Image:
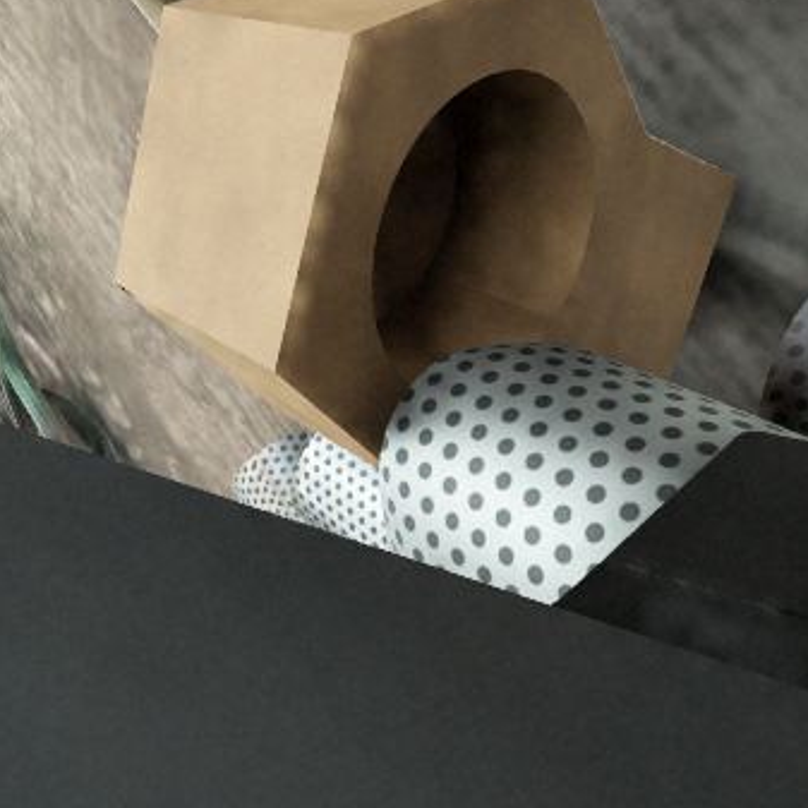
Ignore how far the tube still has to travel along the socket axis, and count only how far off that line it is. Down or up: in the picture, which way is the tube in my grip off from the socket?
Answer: down
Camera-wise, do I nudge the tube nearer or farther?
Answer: nearer
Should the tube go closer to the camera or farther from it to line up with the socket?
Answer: Closer
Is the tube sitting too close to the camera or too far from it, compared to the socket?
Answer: Too far
